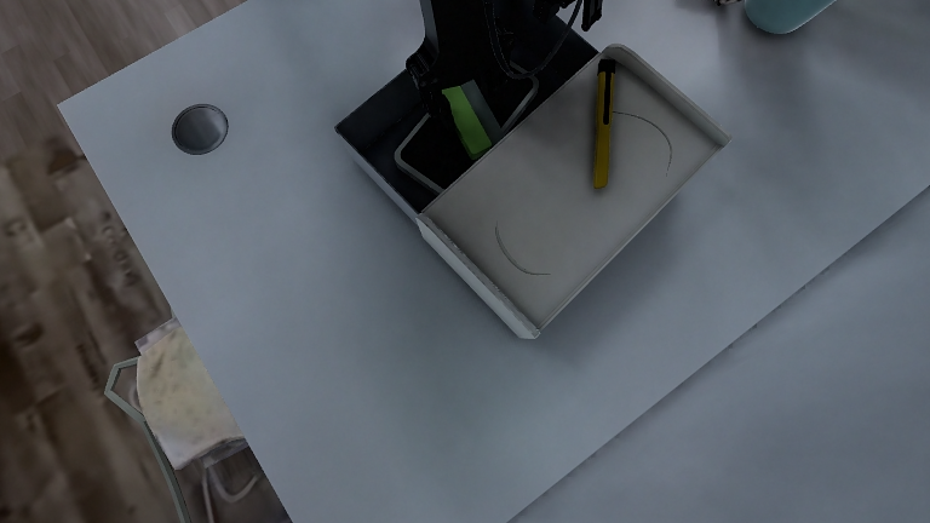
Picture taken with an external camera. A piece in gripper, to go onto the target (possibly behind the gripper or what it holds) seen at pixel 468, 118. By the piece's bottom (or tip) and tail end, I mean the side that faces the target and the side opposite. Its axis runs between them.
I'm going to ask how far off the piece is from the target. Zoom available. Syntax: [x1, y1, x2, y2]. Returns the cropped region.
[320, 10, 590, 280]
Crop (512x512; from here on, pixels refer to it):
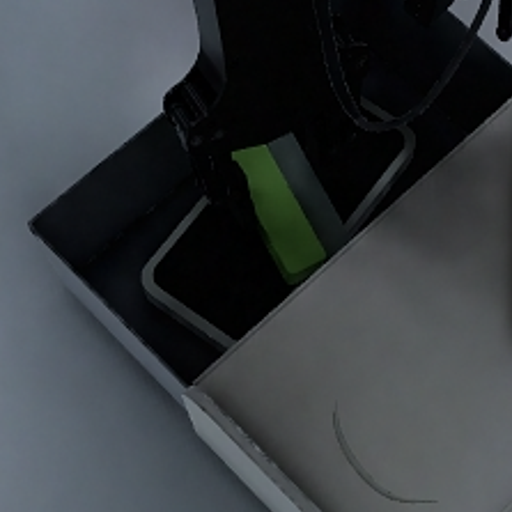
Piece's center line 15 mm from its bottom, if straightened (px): (282, 183)

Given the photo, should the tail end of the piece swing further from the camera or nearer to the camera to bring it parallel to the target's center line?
Further
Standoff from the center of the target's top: 7.4 mm
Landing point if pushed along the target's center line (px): (281, 208)
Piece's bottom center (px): (282, 200)
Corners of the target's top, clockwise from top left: (312, 62), (425, 135), (247, 363), (130, 281)

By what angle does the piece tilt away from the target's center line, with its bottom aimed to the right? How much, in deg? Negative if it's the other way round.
-2
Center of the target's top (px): (281, 206)
